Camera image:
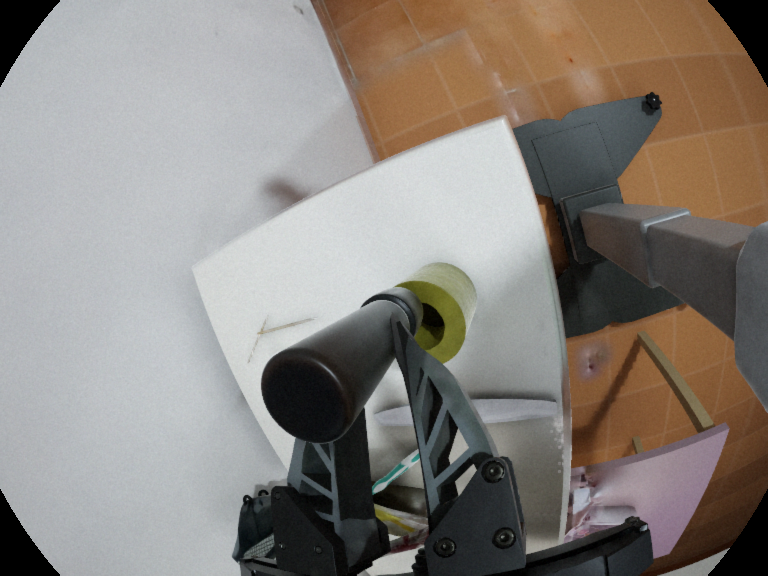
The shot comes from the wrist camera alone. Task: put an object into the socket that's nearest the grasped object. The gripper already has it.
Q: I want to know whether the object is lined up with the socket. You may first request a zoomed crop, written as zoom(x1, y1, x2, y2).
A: zoom(270, 200, 490, 420)
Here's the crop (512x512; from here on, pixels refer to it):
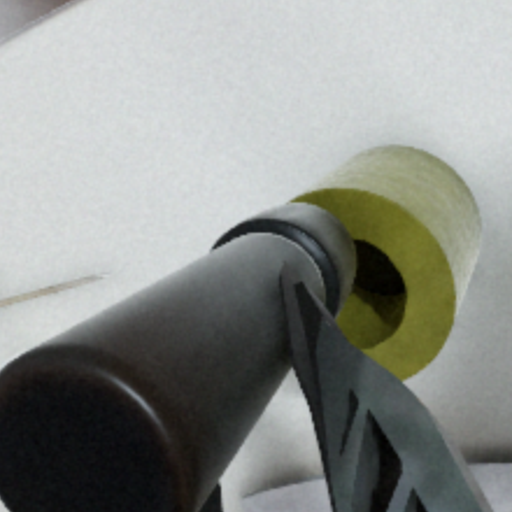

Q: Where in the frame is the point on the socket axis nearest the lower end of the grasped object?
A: (341,302)

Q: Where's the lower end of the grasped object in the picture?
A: (299,260)

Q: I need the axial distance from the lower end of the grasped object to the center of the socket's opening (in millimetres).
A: 5

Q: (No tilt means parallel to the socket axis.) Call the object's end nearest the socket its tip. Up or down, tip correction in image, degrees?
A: Up 10°

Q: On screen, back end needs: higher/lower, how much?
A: Lower, 10°

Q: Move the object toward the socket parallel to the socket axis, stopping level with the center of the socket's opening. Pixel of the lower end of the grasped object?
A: (306,253)

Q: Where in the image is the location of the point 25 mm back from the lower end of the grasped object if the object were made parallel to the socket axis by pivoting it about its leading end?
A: (261,296)

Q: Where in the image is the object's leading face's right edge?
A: (357,266)

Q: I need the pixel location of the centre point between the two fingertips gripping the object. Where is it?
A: (222,288)

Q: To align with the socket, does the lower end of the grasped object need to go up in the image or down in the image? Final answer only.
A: down

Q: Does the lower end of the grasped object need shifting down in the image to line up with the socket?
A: yes

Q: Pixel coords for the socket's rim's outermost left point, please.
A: (288,285)

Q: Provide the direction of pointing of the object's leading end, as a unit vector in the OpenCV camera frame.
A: [0.24, -0.11, 0.96]

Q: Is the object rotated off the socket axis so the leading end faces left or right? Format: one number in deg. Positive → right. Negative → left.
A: -9

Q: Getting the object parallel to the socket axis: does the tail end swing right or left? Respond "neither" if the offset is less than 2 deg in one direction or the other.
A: left
